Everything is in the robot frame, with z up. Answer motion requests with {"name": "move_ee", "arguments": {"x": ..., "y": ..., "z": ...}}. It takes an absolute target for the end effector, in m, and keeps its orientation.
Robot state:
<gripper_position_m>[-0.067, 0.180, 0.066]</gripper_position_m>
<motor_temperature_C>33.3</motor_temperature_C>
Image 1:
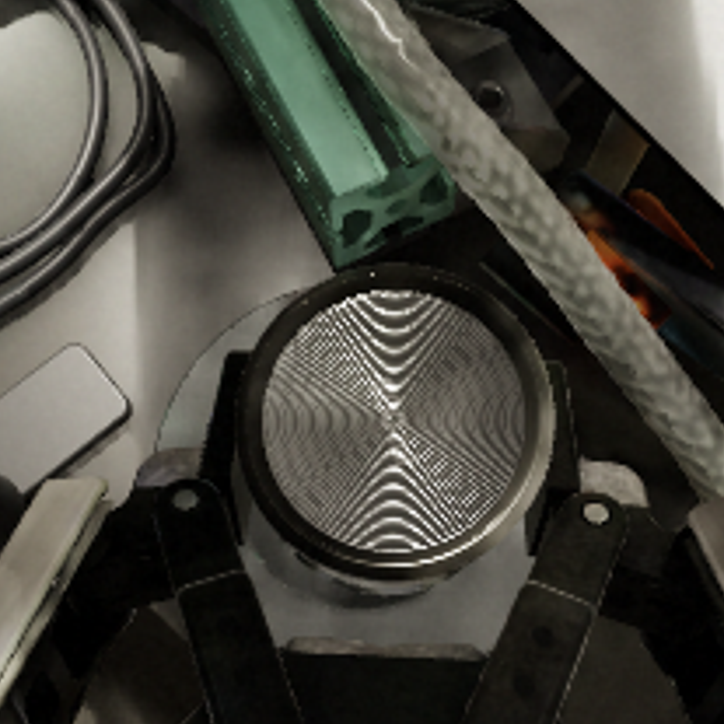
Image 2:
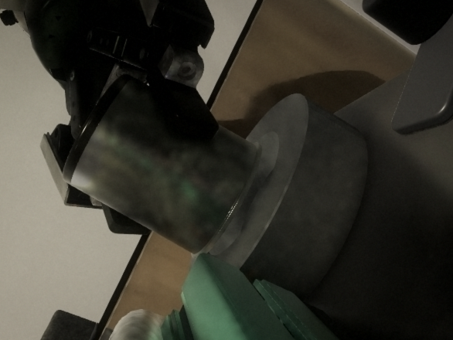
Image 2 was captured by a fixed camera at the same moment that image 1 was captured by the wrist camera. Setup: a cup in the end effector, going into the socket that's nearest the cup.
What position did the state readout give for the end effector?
[-0.067, 0.180, 0.066]
